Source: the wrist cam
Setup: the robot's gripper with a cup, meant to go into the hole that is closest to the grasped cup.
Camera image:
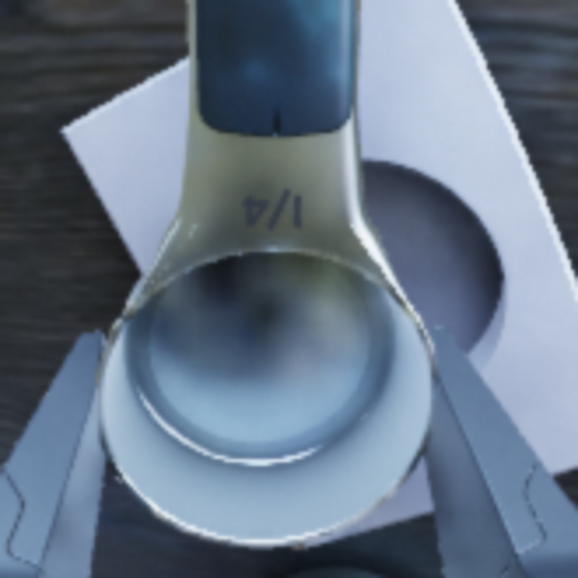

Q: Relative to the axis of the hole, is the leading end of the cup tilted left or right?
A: left
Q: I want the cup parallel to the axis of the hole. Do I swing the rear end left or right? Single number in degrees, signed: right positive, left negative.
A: -15.5
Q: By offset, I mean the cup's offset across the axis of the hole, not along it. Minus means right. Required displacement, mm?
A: -15.6 mm
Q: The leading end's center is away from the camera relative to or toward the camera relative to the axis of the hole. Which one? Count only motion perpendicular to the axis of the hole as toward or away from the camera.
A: away
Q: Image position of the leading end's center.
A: [259, 345]
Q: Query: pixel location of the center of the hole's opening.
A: [365, 298]
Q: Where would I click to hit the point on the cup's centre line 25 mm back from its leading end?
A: [268, 408]
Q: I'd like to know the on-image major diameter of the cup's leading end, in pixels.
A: 273 px
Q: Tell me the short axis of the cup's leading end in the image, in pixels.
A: 247 px
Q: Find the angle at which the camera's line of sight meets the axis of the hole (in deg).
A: 22.0°
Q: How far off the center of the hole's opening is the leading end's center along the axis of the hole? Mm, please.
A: 13.9 mm
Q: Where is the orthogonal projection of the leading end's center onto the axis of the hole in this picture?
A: [356, 325]
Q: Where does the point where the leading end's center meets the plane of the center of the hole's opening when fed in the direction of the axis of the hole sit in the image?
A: [274, 318]
